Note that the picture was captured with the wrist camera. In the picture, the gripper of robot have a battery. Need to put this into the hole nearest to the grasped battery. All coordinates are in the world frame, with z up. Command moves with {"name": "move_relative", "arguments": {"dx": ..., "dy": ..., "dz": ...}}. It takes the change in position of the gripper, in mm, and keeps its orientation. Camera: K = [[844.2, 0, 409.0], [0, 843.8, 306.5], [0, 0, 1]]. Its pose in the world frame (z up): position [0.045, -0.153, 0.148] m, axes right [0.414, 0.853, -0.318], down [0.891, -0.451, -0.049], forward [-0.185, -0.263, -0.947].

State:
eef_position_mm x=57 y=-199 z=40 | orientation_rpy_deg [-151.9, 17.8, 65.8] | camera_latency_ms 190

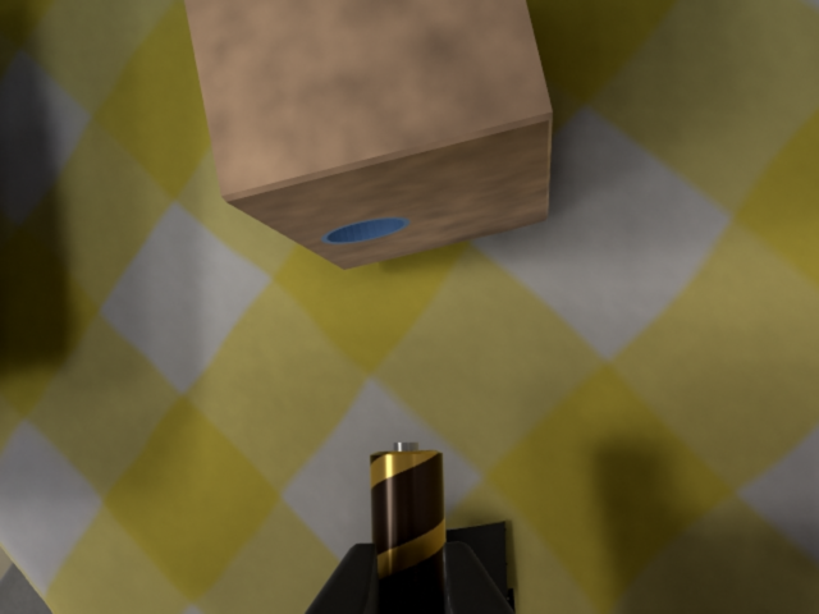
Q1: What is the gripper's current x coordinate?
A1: 57 mm

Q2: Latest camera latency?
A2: 190 ms

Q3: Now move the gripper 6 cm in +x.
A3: {"name": "move_relative", "arguments": {"dx": 60, "dy": 0, "dz": 0}}

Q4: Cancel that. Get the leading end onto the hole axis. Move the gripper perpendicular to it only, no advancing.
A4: {"name": "move_relative", "arguments": {"dx": 0, "dy": 0, "dz": -2}}
